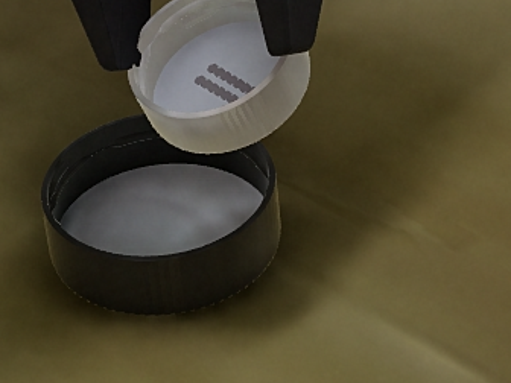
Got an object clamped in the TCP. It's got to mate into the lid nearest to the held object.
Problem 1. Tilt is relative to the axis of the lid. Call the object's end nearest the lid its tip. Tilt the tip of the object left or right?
Left

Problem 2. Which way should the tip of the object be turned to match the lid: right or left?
Left

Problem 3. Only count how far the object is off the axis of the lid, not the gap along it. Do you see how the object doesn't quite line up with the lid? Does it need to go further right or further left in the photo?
It needs to go further left.

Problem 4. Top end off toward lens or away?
toward

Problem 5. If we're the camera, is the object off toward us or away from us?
toward us
